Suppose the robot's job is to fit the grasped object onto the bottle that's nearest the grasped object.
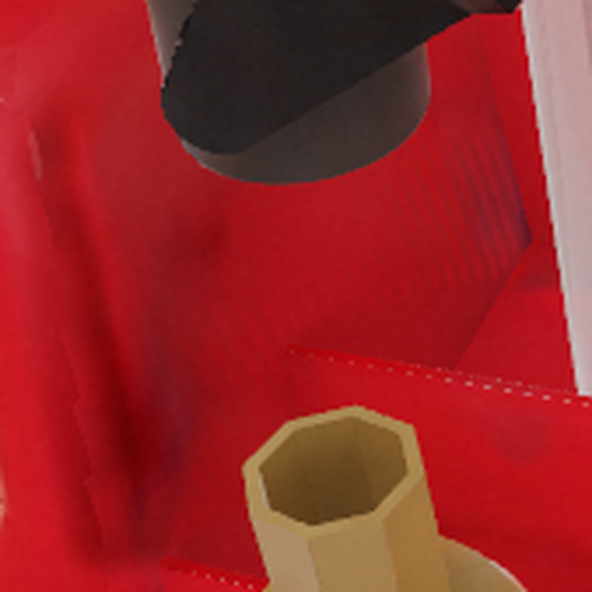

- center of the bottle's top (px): (333, 470)
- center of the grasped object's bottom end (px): (304, 113)
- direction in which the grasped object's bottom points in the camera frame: [0.12, 0.76, 0.64]
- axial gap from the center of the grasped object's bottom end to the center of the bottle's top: 32.5 mm
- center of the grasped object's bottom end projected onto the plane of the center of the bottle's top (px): (371, 399)

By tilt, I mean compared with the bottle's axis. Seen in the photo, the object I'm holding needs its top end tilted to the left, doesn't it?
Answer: Yes

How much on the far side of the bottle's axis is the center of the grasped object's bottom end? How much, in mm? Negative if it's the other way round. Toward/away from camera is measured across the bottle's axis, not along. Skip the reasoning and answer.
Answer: 8.5

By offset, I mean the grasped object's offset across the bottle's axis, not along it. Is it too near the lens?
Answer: No
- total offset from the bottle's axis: 9.9 mm
